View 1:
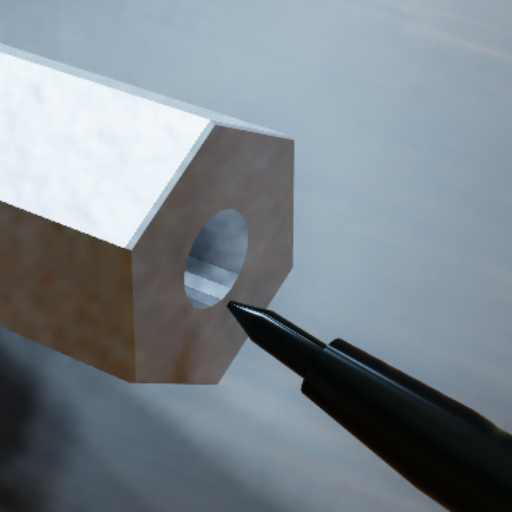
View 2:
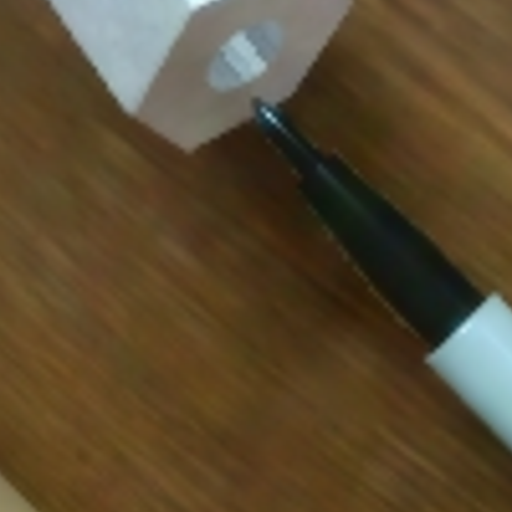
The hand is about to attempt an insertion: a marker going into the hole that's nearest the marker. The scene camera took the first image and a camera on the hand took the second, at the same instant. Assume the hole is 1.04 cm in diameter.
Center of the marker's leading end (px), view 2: (253, 99)
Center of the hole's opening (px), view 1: (216, 259)
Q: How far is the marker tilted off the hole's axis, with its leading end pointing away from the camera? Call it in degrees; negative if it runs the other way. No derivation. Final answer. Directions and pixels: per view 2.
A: -17
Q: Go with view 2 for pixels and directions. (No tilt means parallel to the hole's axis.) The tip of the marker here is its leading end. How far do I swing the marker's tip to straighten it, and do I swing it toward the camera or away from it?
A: 17°, away from the camera
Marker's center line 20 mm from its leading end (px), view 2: (369, 229)
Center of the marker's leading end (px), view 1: (229, 303)
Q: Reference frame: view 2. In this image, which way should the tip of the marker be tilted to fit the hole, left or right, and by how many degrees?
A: Right, 3 degrees
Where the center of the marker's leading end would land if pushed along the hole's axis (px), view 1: (200, 292)
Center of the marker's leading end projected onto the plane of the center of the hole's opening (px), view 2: (237, 78)
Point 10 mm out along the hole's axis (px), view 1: (301, 291)
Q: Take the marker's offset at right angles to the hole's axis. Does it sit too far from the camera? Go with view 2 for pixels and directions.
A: Yes.
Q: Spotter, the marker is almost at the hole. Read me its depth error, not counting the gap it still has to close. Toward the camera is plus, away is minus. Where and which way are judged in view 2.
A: -2.8 mm
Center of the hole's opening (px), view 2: (246, 56)
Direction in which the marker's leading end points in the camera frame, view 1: [-0.72, -0.53, 0.45]
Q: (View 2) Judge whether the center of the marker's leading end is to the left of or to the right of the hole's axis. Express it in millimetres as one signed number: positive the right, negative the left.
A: -2.4
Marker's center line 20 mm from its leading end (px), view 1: (399, 418)
